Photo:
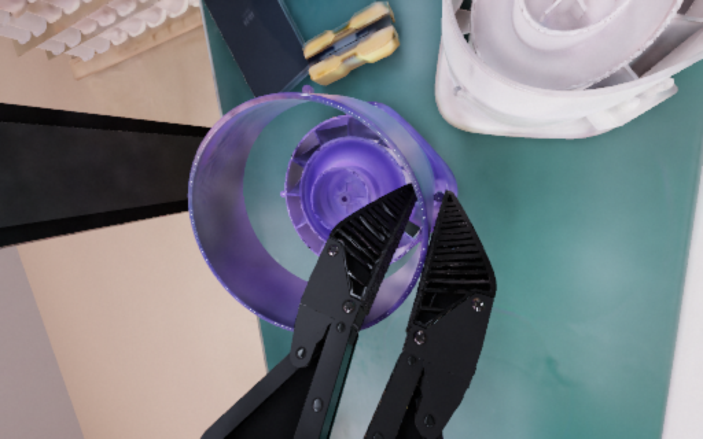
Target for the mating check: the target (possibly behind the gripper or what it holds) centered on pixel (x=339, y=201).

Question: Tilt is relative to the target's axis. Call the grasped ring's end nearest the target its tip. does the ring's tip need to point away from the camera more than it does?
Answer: no
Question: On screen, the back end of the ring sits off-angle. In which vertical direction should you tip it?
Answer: Up
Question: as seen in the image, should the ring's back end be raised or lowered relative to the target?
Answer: it should be raised.
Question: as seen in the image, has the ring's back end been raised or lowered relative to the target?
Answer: it's been lowered.
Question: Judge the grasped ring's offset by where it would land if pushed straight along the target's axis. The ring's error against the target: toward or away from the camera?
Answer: Toward
